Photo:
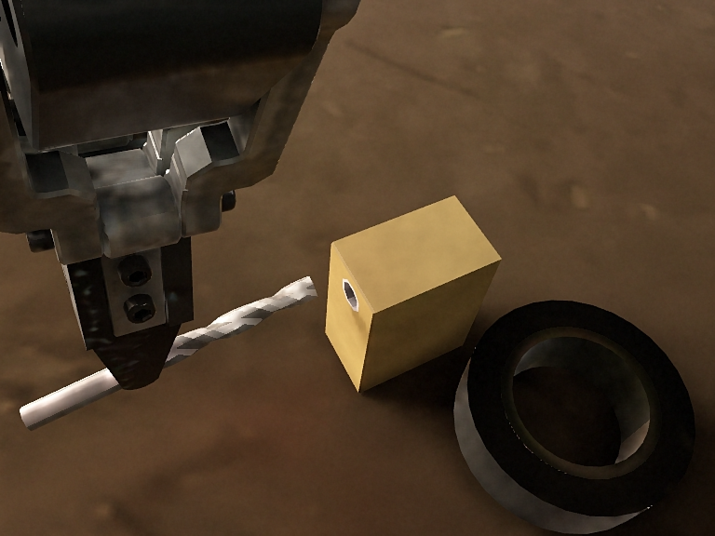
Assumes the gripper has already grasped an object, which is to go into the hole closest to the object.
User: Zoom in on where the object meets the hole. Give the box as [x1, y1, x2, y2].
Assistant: [180, 150, 410, 380]
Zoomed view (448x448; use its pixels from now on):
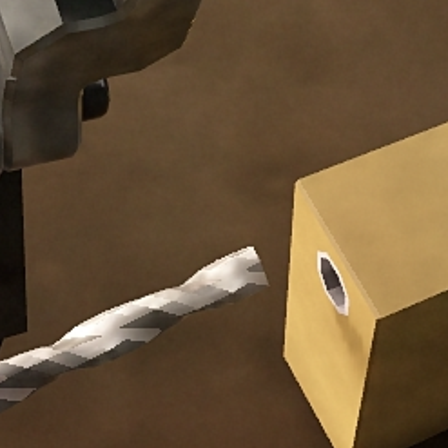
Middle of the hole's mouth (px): [332, 283]
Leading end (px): [259, 266]
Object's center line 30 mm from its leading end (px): [39, 367]
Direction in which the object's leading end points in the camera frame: [0.88, -0.41, 0.23]
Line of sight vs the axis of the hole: 74°
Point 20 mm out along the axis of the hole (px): [186, 343]
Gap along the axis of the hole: 6.9 mm
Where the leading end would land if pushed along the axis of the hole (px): [307, 246]
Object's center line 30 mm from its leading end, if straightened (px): [35, 356]
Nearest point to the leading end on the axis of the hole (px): [283, 303]
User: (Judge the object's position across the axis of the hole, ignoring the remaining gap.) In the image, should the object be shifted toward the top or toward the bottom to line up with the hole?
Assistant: Toward the bottom
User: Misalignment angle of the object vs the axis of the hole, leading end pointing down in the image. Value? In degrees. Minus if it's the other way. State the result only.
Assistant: -3
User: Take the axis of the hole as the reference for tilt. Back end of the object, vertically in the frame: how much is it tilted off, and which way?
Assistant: 3°, down
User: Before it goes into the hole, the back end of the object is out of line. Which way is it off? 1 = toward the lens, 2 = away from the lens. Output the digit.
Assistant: 2
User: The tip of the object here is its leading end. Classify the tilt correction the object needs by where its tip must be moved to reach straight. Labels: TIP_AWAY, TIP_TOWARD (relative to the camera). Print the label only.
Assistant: TIP_AWAY
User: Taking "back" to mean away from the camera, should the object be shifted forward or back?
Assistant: forward
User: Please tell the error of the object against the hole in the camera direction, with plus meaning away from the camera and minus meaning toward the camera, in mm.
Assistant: +4.2 mm
